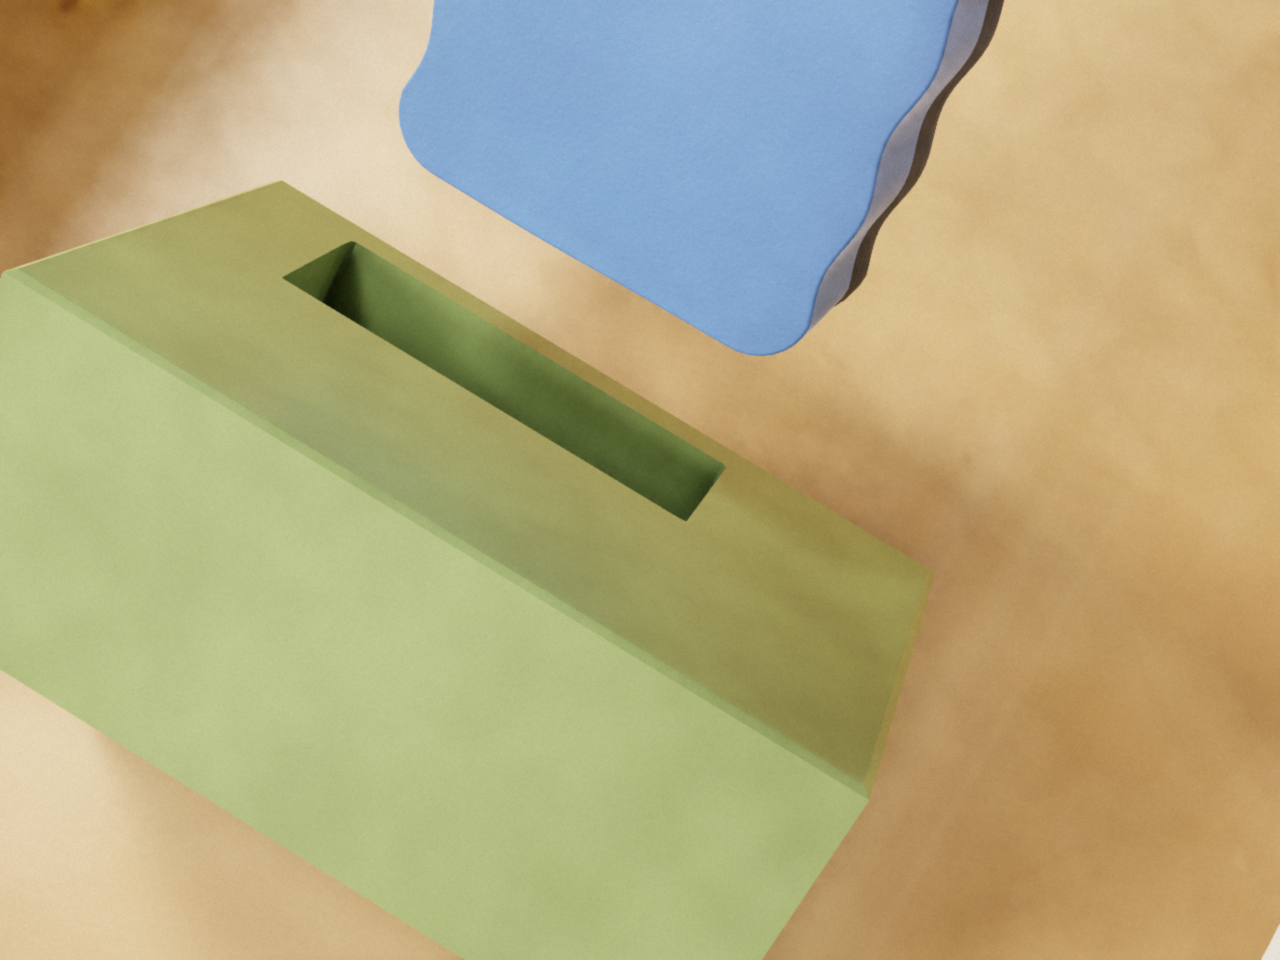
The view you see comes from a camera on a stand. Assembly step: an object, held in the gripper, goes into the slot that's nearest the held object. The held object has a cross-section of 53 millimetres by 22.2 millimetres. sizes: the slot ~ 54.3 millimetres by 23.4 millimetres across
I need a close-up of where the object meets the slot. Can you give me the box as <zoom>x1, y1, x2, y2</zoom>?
<zoom>210, 0, 1000, 790</zoom>
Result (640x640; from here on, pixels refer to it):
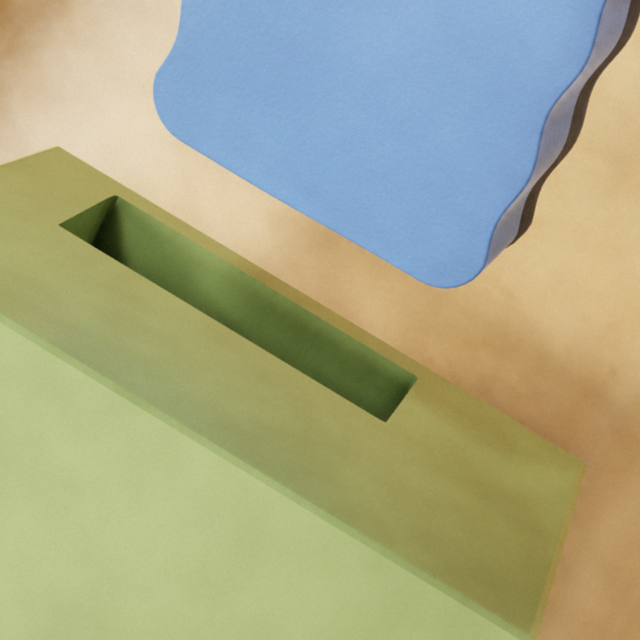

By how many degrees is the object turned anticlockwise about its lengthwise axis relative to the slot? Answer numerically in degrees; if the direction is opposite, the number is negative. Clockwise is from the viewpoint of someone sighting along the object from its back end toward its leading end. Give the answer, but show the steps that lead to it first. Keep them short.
Across its leading end, its midline runs from (188, 109) to (469, 276)
Matched to the slot, that would run from (181, 113) to (474, 271)
So it's rolled about 6° clockwise
=> -6

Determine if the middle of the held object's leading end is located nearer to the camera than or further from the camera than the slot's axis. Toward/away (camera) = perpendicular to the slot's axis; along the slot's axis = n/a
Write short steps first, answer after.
Leading end at (326, 191), slot at (243, 302)
Gap along the axis ≈ 21.1 mm
Pushed straight in, it lands at (259, 316)
Its miss has a component of 4.7 px nearer to the camera
Scale that way ≈ 2.39 px/mm
Offset = 4.7 / 2.39 = 2.0 mm
=> nearer

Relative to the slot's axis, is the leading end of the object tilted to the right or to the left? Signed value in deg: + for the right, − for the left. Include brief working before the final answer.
Leading end at (326, 191)
20 mm back along its center line: (382, 65)
If it were straight, that would be at (394, 64)
The difference has a component of 10.3 px to the left
At about 7.49 px/mm, that's 10.3 / 7.49 = 1.4 mm
Its back end leans asin(1.4 / 20) = 4° that way, so its leading end points to the right
=> +4

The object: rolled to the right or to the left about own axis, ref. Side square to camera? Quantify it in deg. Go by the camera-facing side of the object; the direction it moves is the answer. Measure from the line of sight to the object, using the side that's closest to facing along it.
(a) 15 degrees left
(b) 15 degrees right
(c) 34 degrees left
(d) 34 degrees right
a

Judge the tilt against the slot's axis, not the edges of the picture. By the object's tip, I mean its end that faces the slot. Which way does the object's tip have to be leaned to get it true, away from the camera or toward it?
Toward
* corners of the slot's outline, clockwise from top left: (53, 222), (115, 194), (419, 377), (386, 423)
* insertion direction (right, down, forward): [-0.46, 0.81, 0.36]
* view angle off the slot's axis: 70 degrees
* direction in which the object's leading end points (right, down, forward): [-0.38, 0.78, 0.50]
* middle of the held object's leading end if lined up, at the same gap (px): (309, 178)
